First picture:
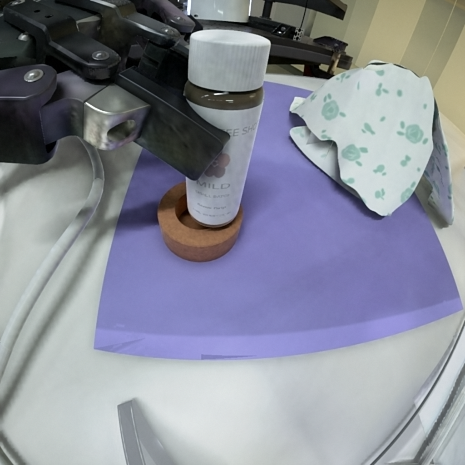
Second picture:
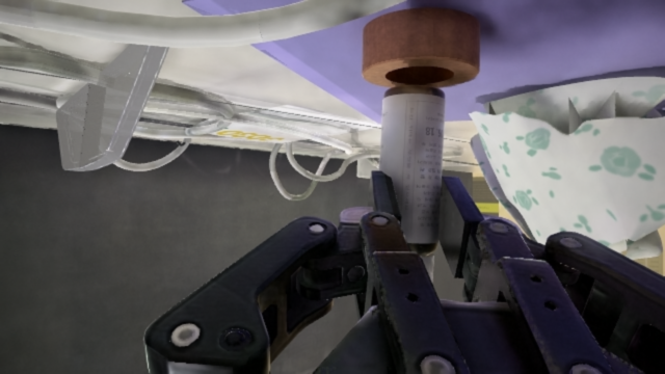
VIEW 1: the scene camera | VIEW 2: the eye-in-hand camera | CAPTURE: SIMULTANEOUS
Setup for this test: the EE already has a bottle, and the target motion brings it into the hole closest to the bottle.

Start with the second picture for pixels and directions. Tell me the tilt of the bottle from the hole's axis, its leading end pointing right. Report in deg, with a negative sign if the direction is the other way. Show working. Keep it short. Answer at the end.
Leading end at [414, 91]
50 mm back along its center line: [407, 219]
If it were straight, that would be at [411, 219]
The difference has a component of 4.0 px left
At about 2.62 px/mm, that's 4.0 / 2.62 = 1.5 mm
Its back end leans asin(1.5 / 50) = 2° that way, so its leading end points right
So: 2
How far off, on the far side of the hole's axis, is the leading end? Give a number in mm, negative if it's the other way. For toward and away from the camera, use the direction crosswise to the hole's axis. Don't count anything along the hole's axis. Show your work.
The second picture: leading end at [414, 91], hole at [419, 75]
The first picture: leading end at [213, 208], hole at [200, 208]
Let g be the gap along the axis, d the offset away from the second picture's camera, and s the offset to the right in the second picture
s ≈ -1.7 mm
In the second picture it looks 5.7 mm out along the axis: 0.97 g + 0.26 d = 5.7
In the first picture it looks 6.0 mm across the axis (right is positive): 0.98 d + 0.2 s = 6.0
Solving: g = 4.1 mm, d = 6.5 mm
So: 6.5
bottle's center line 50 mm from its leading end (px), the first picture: [221, 114]
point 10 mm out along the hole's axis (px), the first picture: [200, 194]
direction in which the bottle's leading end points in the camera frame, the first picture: [-0.12, 0.52, 0.85]
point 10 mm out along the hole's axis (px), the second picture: [418, 102]
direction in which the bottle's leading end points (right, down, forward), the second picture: [0.05, -1.00, 0.01]
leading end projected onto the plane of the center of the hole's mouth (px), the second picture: [414, 80]
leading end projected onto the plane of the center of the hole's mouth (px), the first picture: [212, 213]
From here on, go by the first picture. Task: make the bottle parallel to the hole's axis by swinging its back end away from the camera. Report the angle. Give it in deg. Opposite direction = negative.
2
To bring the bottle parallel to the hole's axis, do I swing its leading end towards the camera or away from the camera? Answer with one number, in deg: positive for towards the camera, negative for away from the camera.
2
